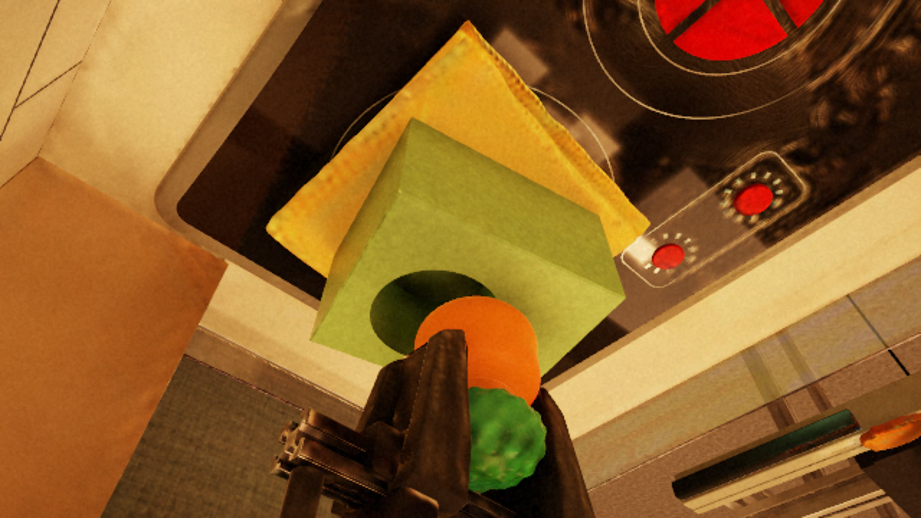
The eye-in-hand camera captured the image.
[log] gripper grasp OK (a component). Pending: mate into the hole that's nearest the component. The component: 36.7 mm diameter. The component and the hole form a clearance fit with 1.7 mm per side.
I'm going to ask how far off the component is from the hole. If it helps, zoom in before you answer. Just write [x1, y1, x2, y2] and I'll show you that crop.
[330, 178, 670, 518]
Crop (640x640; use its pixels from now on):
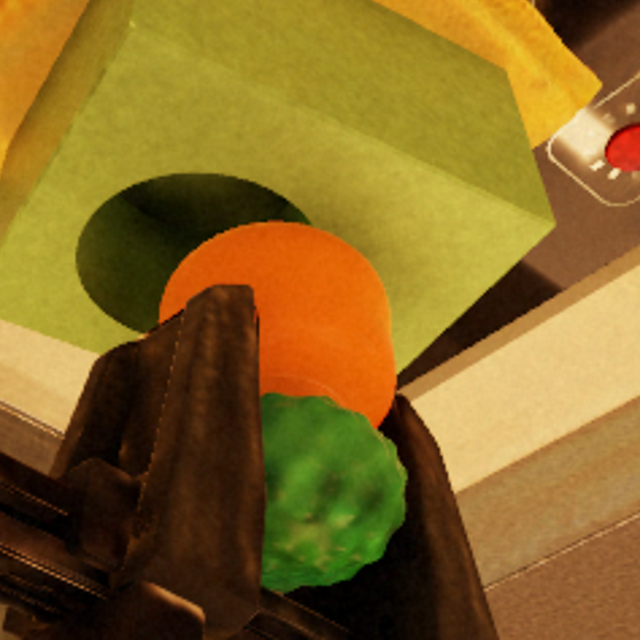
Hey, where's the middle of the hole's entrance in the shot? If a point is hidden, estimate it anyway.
(200, 266)
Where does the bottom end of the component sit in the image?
(273, 292)
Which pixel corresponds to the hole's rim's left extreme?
(75, 264)
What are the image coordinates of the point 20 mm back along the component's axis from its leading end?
(276, 390)
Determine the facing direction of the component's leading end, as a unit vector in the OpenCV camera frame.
[0.00, -0.63, 0.78]
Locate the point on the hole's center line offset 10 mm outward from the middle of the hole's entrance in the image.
(197, 313)
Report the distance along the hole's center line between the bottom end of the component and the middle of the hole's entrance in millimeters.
1.0 mm
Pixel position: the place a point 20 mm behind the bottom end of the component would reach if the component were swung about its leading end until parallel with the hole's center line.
(275, 392)
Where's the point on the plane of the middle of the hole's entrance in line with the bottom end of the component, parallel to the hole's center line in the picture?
(273, 287)
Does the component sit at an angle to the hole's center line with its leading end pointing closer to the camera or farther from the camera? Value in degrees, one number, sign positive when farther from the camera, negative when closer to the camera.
0.9
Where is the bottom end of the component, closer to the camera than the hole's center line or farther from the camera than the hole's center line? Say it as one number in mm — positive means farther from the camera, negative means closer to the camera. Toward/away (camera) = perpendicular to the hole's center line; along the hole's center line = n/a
4.7
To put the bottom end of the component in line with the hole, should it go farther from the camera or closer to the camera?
closer
